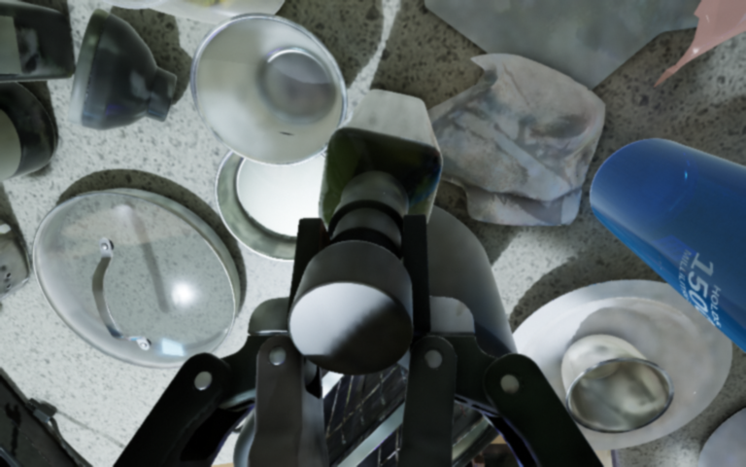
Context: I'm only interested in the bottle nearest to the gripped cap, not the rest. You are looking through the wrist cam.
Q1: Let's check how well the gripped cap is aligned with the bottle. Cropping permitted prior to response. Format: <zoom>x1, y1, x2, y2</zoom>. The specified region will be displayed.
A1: <zoom>290, 170, 500, 380</zoom>
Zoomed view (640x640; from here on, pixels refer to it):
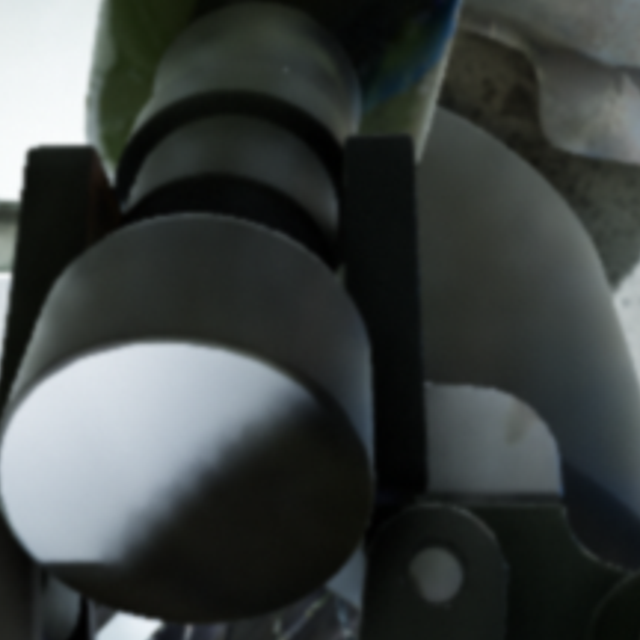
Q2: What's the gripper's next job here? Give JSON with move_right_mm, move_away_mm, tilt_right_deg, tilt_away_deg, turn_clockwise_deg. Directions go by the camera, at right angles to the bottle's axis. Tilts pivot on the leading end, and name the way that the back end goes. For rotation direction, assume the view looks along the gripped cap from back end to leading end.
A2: {"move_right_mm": 0.0, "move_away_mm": 3.5, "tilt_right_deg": -1, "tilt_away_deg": -4, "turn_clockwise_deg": 0}
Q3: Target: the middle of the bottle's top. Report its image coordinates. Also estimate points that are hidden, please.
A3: (220, 279)
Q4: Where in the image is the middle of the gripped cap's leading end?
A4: (205, 349)
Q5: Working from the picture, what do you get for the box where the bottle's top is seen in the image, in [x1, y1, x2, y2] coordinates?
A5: [107, 174, 334, 376]
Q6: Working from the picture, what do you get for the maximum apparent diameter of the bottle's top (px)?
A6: 229 px
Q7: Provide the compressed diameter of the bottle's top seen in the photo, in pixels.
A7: 199 px
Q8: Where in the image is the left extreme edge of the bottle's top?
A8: (106, 255)
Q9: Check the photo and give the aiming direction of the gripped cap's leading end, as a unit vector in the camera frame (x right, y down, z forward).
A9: [0.07, -0.49, 0.87]
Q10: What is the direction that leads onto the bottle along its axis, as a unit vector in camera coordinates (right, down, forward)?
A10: [0.08, -0.41, 0.91]
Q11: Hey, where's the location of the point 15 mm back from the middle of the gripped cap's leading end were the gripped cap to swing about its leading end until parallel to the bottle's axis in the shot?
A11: (184, 447)
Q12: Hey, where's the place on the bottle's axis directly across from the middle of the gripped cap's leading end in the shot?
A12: (198, 380)
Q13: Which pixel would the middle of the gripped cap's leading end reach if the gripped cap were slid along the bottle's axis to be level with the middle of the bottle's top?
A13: (225, 251)
